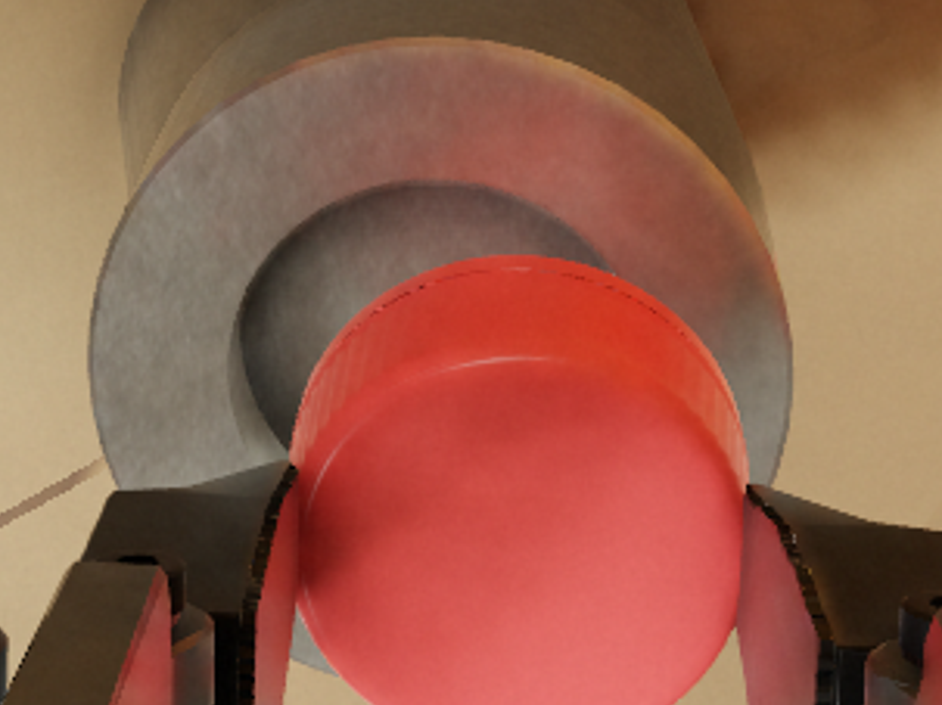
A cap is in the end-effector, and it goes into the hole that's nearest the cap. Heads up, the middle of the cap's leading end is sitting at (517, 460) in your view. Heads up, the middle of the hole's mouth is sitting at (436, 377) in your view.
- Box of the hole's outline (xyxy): [228, 180, 646, 568]
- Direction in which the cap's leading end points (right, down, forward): [0.08, -0.28, 0.96]
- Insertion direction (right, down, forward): [0.09, -0.24, 0.97]
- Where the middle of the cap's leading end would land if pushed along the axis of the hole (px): (523, 332)

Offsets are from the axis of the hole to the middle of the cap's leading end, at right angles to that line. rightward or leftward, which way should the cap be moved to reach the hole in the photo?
leftward

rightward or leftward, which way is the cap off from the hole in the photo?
rightward

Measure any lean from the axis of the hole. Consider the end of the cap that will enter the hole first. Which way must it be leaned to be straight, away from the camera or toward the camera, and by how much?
Away from the camera, 3°

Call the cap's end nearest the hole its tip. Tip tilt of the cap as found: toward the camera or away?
As found, the tip is tilted 3° toward the camera.

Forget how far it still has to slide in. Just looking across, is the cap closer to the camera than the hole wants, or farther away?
closer

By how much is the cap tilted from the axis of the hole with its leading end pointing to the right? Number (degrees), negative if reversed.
-1
